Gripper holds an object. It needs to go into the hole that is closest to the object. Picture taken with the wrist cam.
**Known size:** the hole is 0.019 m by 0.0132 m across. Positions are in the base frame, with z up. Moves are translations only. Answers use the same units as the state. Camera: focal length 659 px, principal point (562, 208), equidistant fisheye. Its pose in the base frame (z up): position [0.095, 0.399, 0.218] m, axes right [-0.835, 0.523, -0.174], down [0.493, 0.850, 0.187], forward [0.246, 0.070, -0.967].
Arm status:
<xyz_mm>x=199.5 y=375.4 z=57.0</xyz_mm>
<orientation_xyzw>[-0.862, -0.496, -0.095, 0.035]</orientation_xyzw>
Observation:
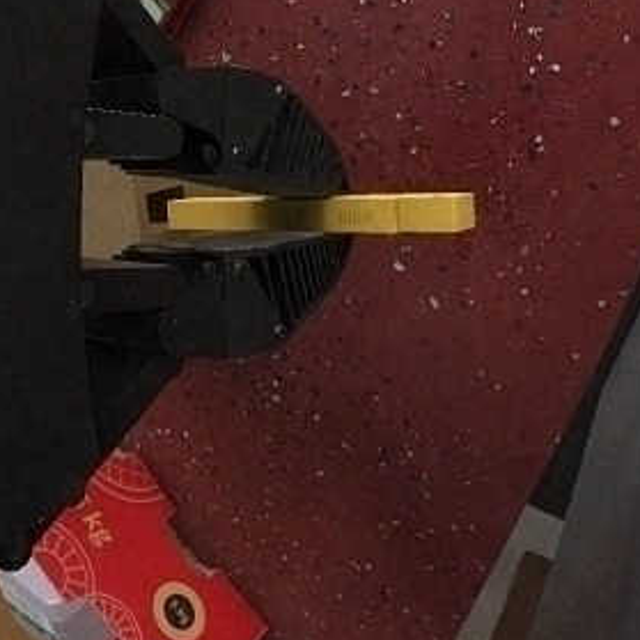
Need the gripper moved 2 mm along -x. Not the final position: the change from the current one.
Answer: x=-2.0 y=0.0 z=0.0
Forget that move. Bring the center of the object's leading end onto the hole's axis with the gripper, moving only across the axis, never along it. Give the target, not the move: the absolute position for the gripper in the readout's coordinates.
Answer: x=198.9 y=374.3 z=56.6
